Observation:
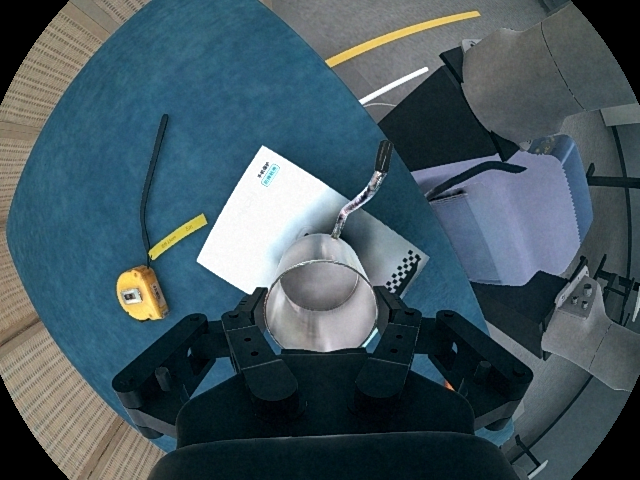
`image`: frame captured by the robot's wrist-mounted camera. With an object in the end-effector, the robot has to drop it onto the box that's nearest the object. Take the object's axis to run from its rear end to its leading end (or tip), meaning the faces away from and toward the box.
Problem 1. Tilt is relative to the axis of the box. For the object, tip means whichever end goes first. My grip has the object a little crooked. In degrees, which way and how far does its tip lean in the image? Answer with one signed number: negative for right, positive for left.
-3°
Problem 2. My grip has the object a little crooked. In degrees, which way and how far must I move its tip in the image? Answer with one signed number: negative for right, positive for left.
3°
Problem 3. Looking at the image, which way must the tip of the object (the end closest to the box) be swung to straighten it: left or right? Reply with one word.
left
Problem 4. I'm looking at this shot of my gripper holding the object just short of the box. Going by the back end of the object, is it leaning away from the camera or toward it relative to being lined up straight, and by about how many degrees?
Toward the camera, 2°
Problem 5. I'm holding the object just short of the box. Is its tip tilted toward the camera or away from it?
Away from the camera.
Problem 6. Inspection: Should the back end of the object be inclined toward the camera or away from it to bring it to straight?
The back end should be inclined 2° away from the camera.
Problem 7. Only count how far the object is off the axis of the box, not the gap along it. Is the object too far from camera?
Yes
